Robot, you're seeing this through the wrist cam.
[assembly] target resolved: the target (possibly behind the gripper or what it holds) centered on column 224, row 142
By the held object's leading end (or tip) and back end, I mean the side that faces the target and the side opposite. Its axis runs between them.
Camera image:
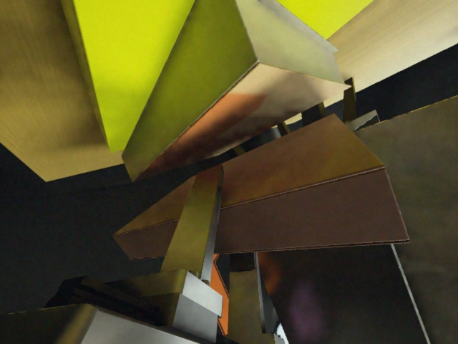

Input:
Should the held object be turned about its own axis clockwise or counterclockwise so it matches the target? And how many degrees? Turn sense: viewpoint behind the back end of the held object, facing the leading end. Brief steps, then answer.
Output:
Across its leading end, its midline runs from (161, 199) to (346, 125)
Matched to the target, that would run from (177, 187) to (347, 139)
So it's rolled about 16° clockwise
Answer: 16° counterclockwise
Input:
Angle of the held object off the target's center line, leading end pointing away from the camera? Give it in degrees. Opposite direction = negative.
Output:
-9
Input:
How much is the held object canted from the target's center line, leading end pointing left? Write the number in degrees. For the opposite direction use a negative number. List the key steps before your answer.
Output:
Leading end at (221, 175)
30 mm back along its center line: (232, 195)
If it were straight, that would be at (230, 197)
The difference has a component of 3.0 px right
At about 0.79 px/mm, that's 3.0 / 0.79 = 3.8 mm
Its back end leans asin(3.8 / 30) = 7° that way, so its leading end points left
Answer: 7
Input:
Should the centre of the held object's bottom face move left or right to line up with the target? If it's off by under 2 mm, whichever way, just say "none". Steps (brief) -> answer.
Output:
Leading end at (221, 175), target at (224, 142)
Gap along the axis ≈ 36.6 mm
Pushed straight on, it lands at (210, 147)
Its miss has a component of 15.1 px left
Scale that way ≈ 0.81 px/mm
Offset = 15.1 / 0.81 = 18.6 mm
Answer: Right
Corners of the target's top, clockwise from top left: (131, 182), (259, 63), (352, 86), (218, 155)
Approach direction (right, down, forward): [-0.37, -0.93, -0.03]
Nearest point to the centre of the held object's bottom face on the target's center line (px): (235, 169)
